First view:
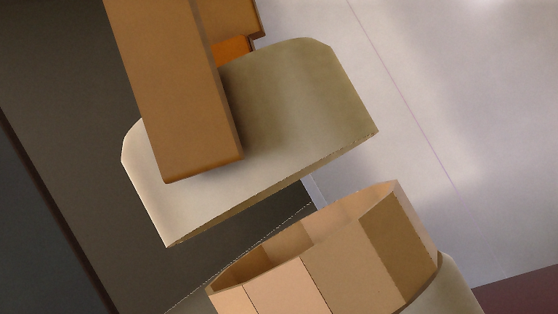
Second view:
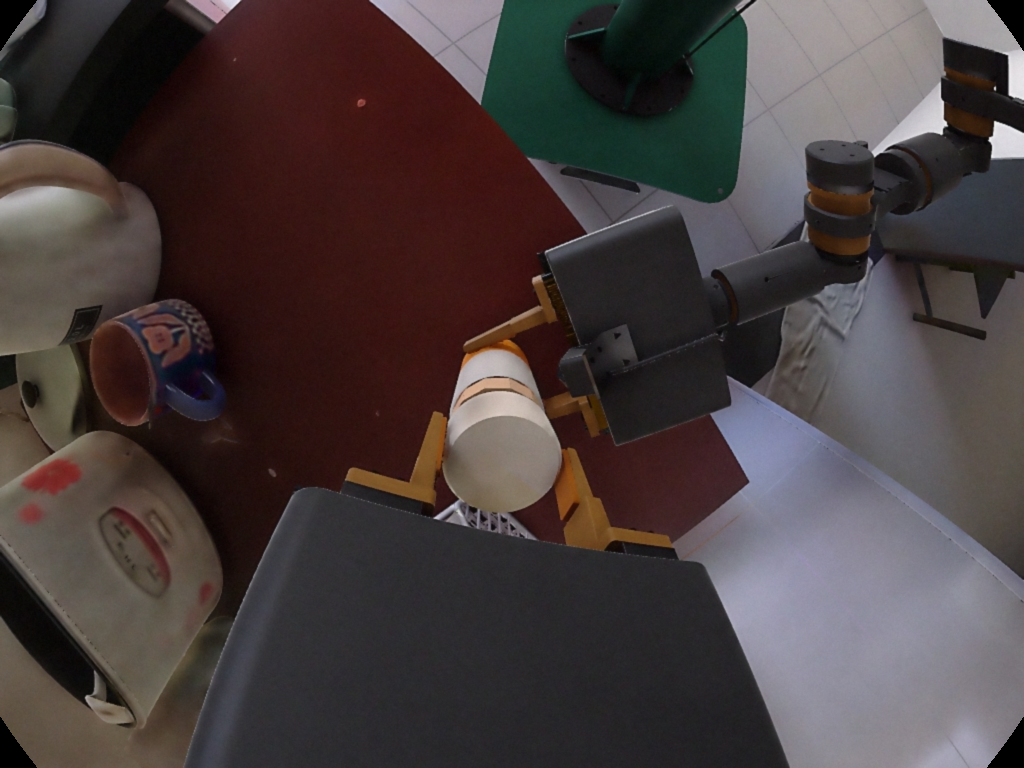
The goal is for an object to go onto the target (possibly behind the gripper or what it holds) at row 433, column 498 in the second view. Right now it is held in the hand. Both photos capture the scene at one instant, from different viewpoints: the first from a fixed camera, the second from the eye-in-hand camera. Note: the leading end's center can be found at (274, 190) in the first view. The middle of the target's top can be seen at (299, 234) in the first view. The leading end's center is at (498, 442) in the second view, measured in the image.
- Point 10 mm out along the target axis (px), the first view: (276, 194)
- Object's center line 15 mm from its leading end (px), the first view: (241, 129)
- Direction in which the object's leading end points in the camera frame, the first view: [0.48, 0.87, -0.08]
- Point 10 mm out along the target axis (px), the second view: (498, 441)
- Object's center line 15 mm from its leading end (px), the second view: (501, 458)
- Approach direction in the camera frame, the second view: [-0.05, -0.29, 0.96]
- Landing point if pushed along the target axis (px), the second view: (497, 433)
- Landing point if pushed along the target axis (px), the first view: (299, 234)
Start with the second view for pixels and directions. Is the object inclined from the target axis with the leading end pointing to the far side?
No
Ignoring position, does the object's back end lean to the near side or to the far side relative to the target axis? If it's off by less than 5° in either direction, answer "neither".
neither
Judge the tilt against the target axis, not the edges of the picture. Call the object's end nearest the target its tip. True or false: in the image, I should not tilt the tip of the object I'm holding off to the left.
True
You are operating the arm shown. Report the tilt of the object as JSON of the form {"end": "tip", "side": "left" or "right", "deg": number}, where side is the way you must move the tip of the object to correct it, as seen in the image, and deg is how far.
{"end": "tip", "side": "right", "deg": 4.0}
